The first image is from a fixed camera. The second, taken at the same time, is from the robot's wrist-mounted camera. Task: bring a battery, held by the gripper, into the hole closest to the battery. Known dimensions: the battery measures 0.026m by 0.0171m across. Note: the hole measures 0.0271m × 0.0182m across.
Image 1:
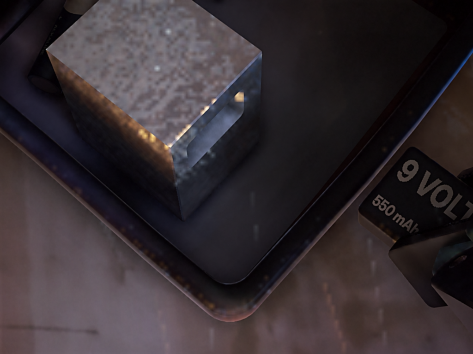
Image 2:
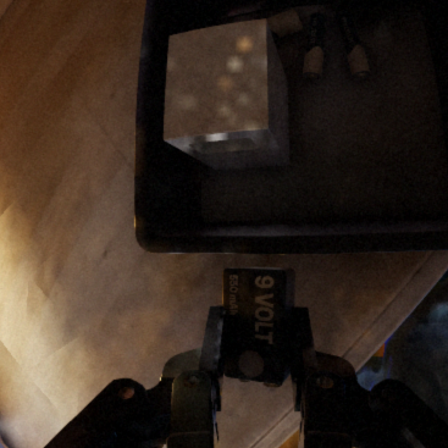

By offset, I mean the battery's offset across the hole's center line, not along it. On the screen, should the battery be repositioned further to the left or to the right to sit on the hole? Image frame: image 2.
It should be repositioned further to the left.
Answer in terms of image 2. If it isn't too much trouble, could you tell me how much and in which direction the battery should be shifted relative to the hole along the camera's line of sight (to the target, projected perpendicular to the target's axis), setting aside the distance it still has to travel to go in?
11.2 mm away from the camera
